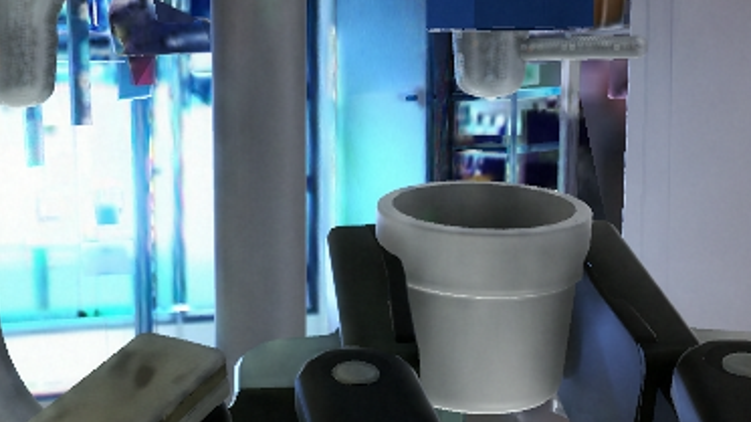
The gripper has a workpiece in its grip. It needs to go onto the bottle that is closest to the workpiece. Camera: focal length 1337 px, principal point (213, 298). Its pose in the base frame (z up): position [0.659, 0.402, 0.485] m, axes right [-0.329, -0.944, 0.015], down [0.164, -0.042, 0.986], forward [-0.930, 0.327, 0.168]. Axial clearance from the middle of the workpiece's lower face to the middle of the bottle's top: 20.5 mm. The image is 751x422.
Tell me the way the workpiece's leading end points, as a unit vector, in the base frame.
[0.14, -0.06, -0.99]
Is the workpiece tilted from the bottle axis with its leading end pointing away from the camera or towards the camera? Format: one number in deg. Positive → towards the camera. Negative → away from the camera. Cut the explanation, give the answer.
+9
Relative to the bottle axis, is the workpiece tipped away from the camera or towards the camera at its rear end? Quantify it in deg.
away, 9 deg
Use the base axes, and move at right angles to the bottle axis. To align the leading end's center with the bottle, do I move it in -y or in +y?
-y
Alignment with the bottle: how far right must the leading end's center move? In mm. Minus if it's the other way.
+3
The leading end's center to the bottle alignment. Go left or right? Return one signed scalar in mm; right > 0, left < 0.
+3
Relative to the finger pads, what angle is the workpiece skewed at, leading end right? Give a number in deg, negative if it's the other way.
+1
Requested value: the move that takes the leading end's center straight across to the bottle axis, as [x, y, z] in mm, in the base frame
[-2.5, -2.2, 0.0]
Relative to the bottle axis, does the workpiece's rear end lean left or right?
left
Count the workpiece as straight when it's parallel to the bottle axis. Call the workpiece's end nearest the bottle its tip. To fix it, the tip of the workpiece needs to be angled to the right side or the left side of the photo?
It needs to be angled to the left side.
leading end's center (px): (483, 204)
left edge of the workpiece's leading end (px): (376, 200)
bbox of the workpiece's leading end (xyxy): [376, 179, 592, 233]
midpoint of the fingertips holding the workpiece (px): (463, 287)
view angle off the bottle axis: 89 deg
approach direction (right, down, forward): [-0.01, -0.99, -0.17]
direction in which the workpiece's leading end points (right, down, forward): [-0.01, -0.95, -0.32]
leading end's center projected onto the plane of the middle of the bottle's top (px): (486, 30)
